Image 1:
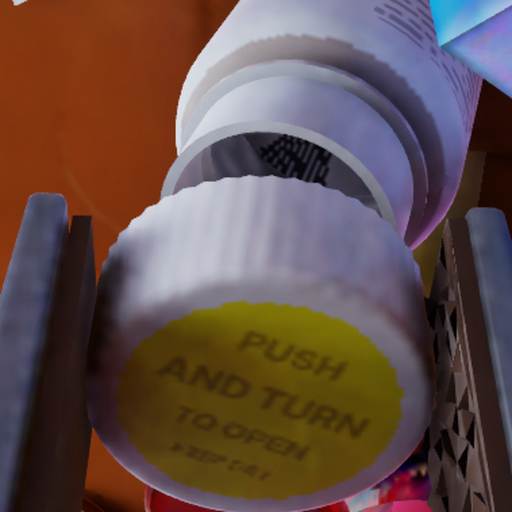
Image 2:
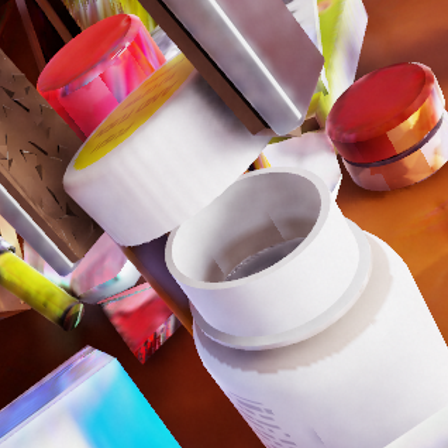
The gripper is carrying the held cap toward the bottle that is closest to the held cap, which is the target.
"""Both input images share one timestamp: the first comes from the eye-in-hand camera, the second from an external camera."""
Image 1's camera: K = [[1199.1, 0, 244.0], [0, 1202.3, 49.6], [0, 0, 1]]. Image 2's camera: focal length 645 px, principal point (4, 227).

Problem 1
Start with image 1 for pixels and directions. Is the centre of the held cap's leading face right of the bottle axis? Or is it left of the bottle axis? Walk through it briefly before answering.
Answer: Leading end at (260, 304), bottle at (275, 231)
Gap along the axis ≈ 14.7 mm
Pushed straight on, it lands at (290, 235)
Its miss has a component of 14.9 px right
Scale that way ≈ 7.99 px/mm
Offset = 14.9 / 7.99 = 1.9 mm
Answer: Right

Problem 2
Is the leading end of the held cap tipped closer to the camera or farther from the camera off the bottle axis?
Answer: Closer

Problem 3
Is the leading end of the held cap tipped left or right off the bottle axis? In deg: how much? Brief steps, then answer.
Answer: Leading end at (260, 304)
10 mm back along its center line: (259, 370)
If it were straight, that would be at (236, 358)
The difference has a component of 25.7 px right
At about 9.35 px/mm, that's 25.7 / 9.35 = 2.7 mm
Its tail end leans asin(2.7 / 10) = 16° that way, so its leading end points left
Answer: Left, 16 degrees
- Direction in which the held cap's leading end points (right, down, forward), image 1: [0.02, -0.53, 0.85]
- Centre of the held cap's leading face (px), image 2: (194, 168)
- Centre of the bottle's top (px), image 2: (241, 224)
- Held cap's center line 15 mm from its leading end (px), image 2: (136, 107)
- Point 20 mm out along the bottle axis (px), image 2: (189, 142)
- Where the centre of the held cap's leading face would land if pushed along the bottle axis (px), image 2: (231, 226)
